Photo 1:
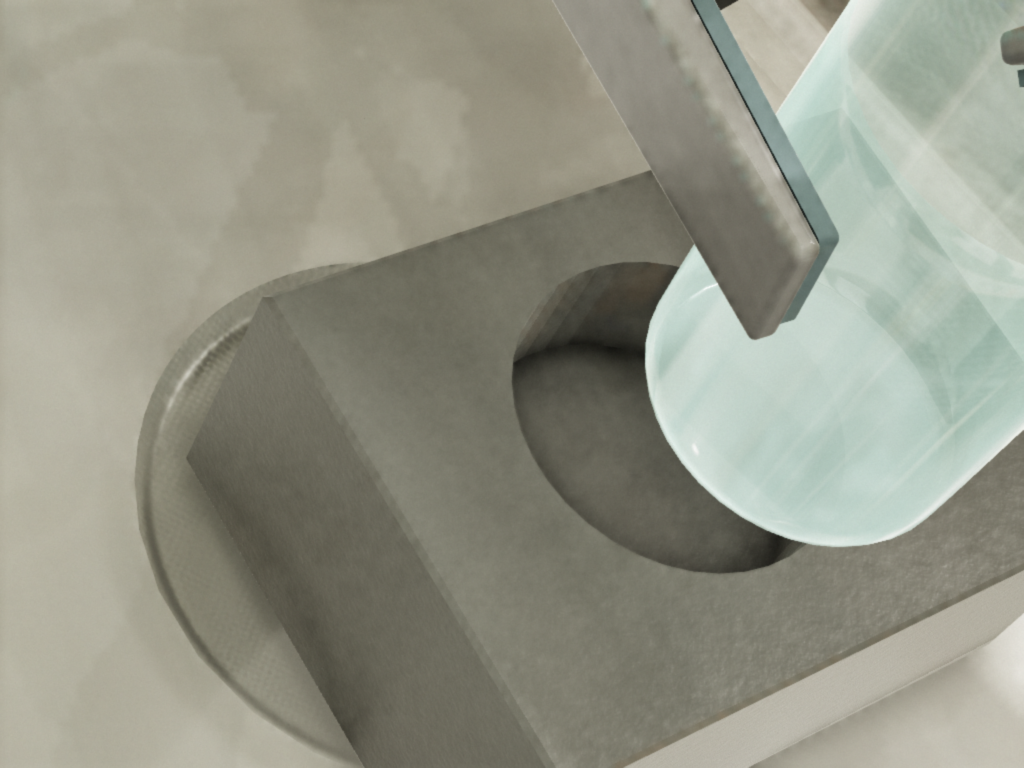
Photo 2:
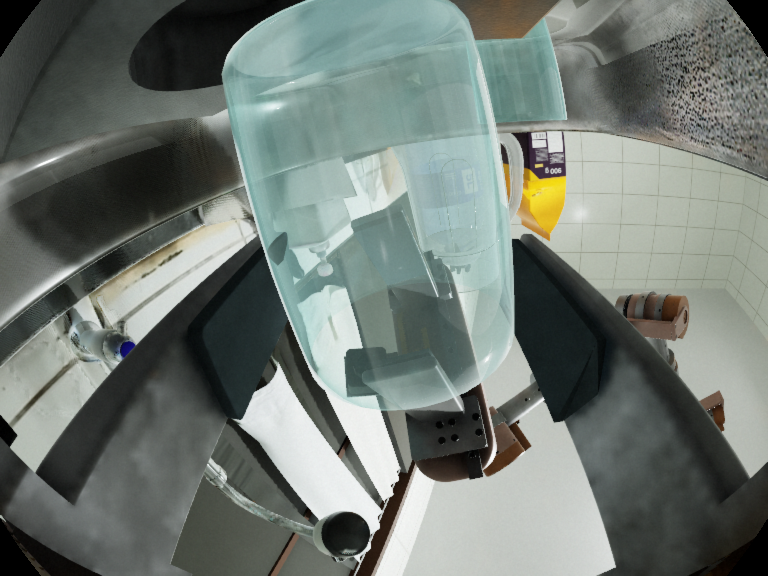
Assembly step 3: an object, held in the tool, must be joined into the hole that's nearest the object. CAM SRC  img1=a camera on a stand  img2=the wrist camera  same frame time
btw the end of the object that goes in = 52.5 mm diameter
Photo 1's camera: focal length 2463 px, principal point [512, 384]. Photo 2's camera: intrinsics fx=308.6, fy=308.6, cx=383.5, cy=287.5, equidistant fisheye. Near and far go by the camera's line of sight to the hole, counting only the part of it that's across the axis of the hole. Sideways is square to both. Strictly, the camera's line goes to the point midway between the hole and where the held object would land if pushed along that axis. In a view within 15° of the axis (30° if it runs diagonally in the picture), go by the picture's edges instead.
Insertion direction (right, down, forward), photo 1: [-0.34, 0.52, 0.79]
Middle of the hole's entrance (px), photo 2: [259, 41]
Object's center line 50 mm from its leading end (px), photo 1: [957, 207]
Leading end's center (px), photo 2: [343, 40]
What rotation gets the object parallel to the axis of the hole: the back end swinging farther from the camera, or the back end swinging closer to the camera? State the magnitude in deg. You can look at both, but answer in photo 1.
Closer, 1 degree
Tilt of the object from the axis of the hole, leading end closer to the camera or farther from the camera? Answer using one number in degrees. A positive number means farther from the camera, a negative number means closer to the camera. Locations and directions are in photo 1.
-1
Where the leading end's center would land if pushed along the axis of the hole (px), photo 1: [783, 419]
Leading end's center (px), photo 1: [796, 404]
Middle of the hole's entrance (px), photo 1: [681, 412]
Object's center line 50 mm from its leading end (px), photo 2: [392, 256]
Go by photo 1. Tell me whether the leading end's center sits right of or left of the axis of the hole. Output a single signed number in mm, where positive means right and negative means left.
+12.4
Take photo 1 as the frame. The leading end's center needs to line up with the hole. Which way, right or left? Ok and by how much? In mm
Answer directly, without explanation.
Left, 12.4 mm
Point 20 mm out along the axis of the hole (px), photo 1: [737, 340]
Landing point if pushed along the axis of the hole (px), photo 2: [339, 23]
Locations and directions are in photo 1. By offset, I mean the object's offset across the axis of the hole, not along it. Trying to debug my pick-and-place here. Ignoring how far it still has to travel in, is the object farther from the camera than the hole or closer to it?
Farther
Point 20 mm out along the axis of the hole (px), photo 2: [278, 126]
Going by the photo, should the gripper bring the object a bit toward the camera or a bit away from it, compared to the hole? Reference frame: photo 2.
A bit toward the camera, 1.2 mm.
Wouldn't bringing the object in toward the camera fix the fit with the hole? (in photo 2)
Yes
